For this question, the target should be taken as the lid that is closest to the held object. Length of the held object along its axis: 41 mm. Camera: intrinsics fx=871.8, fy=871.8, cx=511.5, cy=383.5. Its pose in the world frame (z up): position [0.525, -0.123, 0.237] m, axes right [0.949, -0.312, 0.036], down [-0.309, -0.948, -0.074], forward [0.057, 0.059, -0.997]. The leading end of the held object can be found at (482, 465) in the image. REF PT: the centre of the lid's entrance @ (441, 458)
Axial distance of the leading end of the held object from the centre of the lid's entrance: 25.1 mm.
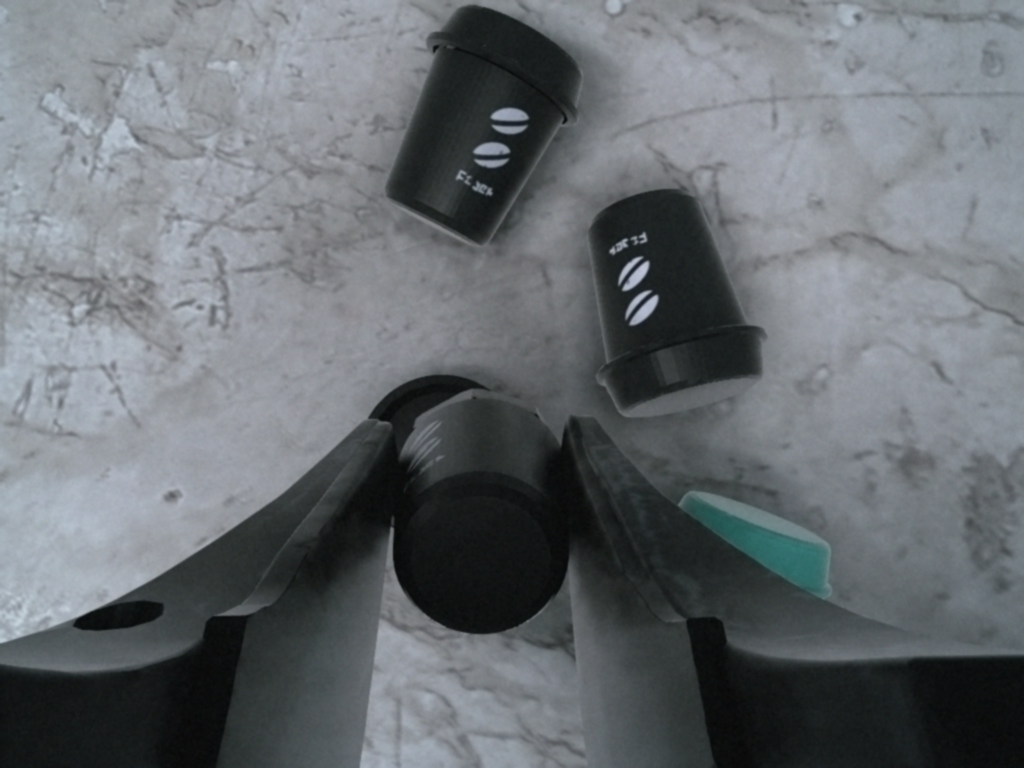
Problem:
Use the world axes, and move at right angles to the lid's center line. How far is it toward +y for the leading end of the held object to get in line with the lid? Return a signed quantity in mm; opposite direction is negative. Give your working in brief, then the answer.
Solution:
Move to the right ≈ -8.8 mm, along [0.95, -0.31, 0.00]
Move toward the bottom of the picture ≈ -1.1 mm, along [-0.31, -0.95, 0.00]
y: -8.8 × -0.31 + -1.1 × -0.95 = 3.8 mm
Answer: +3.8
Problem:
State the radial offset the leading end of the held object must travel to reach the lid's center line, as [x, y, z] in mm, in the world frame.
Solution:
[-8.0, 3.8, 0.0]
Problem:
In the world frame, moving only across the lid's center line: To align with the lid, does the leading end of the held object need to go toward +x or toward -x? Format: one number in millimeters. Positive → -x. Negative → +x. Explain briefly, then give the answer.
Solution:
Move to the right ≈ -8.8 mm, along [0.95, -0.31, 0.00]
Move toward the bottom of the picture ≈ -1.1 mm, along [-0.31, -0.95, 0.00]
x: -8.8 × 0.95 + -1.1 × -0.31 = -8.0 mm
Answer: +8.0
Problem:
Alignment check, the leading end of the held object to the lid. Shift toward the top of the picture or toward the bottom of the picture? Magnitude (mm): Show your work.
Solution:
Leading end at (482, 465), lid at (441, 458)
Gap along the axis ≈ 25.1 mm
Pushed straight in, it lands at (482, 463)
Its miss has a component of 5.3 px toward the bottom of the picture
Scale that way ≈ 4.64 px/mm
Offset = 5.3 / 4.64 = 1.1 mm
Answer: up, 1.1 mm
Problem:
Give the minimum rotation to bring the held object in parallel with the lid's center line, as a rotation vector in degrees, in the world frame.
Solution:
[-17, 6, 0]
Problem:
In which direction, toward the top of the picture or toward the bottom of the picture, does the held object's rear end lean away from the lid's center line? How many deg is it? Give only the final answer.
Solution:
down, 18°
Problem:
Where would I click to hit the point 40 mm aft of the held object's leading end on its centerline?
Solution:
(481, 558)
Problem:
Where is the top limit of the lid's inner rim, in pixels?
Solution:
(442, 383)
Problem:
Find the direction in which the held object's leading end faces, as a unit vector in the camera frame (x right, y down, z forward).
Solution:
[-0.03, -0.24, 0.97]
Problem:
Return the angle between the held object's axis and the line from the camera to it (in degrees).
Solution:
19°
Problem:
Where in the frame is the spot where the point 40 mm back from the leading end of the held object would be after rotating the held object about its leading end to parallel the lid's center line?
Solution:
(483, 471)
